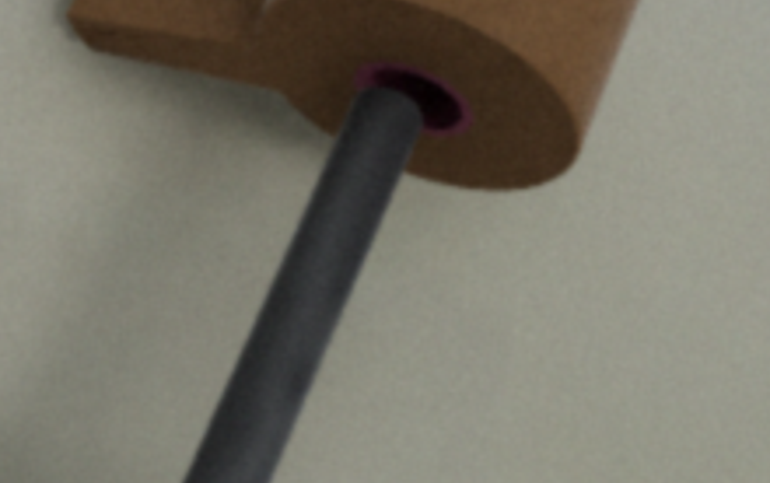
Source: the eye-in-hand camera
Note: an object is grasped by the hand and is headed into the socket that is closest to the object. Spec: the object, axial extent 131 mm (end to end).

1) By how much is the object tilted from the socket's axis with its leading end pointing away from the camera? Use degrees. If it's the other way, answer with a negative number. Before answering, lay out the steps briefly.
If it were straight, the object would be seen about 63° from end-on
It's seen about 60° from end-on
Its back end leans 63 - 60 = 3° closer to the camera, so its leading end points farther from the camera
=> 3
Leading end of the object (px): (391, 104)
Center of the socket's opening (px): (412, 100)
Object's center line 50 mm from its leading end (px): (262, 400)
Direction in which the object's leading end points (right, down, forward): [0.38, -0.88, 0.28]
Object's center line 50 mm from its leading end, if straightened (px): (260, 406)
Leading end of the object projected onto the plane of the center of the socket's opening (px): (395, 93)
